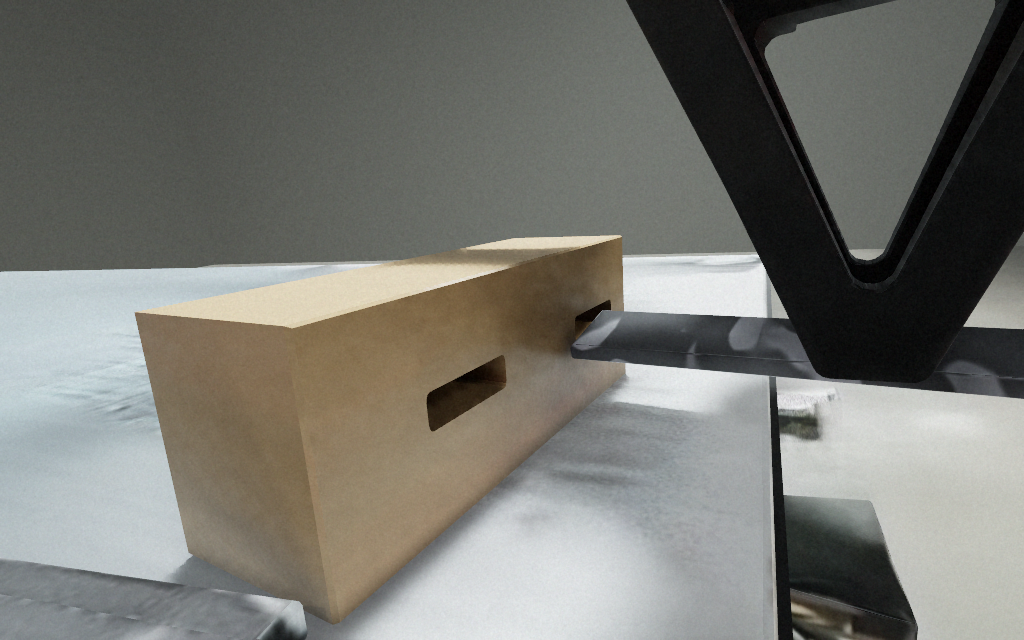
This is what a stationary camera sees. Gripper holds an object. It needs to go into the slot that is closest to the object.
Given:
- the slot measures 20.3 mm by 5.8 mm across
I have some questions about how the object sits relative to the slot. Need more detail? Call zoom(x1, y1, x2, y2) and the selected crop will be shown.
zoom(460, 140, 810, 490)
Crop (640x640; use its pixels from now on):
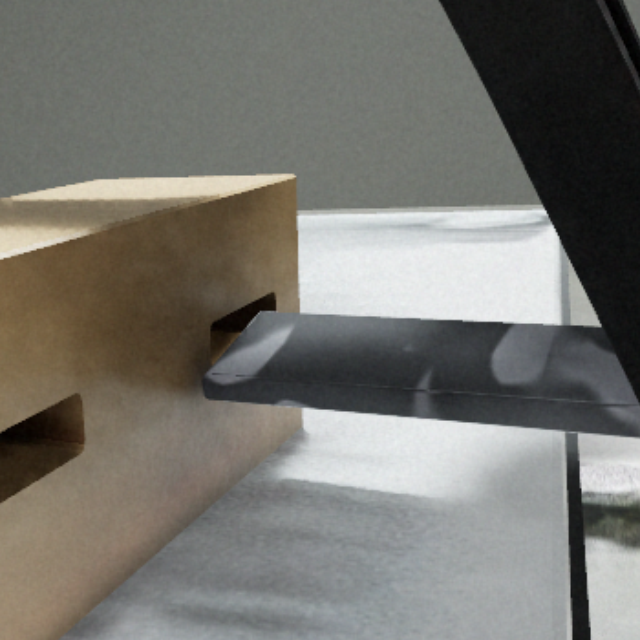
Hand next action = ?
Roll the object 11° clockwise, as seen from its rear end. Shift the object 3.0 mm toward the top of the picture and 5.4 mm further from the camera. Then slide it straight in.
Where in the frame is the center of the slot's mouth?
(245, 329)
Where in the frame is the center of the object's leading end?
(232, 353)
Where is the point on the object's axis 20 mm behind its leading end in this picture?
(406, 364)
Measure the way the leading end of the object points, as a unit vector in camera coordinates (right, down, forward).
[-0.86, -0.05, 0.51]
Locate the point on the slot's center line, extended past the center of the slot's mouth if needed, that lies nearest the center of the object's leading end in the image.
(252, 329)
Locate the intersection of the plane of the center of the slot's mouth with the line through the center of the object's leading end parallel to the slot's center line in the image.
(226, 352)
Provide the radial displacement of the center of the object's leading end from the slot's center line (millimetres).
6.1
